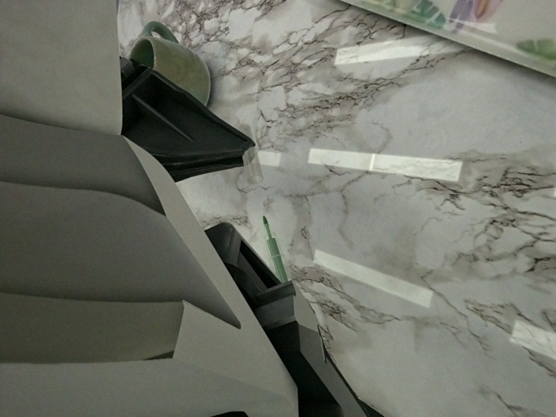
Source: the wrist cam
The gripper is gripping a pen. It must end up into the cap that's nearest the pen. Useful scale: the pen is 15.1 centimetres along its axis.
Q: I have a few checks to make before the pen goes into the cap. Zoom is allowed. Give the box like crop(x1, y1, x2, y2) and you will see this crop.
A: crop(210, 150, 330, 270)
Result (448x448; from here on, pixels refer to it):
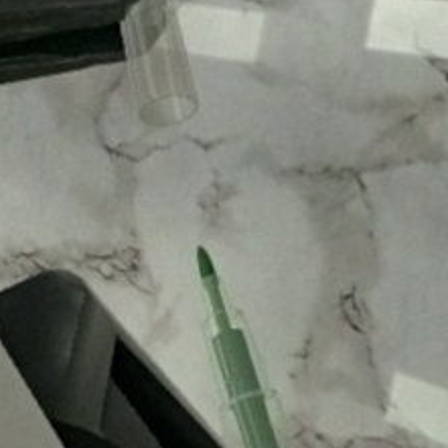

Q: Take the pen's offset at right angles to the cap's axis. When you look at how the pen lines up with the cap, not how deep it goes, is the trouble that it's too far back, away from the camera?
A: Yes

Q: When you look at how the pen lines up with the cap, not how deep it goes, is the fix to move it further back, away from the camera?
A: No

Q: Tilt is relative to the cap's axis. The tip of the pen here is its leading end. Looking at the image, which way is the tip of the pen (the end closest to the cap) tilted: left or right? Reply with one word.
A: left

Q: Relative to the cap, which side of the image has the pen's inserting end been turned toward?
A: Left
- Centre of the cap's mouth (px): (168, 110)
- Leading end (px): (199, 245)
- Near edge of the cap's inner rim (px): (166, 97)
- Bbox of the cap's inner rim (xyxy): [143, 96, 193, 124]
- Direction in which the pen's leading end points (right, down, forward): [-0.29, -0.87, 0.39]
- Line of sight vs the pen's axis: 67.5°
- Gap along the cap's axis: 22.1 mm
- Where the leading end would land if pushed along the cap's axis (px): (173, 129)
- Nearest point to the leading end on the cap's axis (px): (195, 230)
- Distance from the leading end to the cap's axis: 6.5 mm
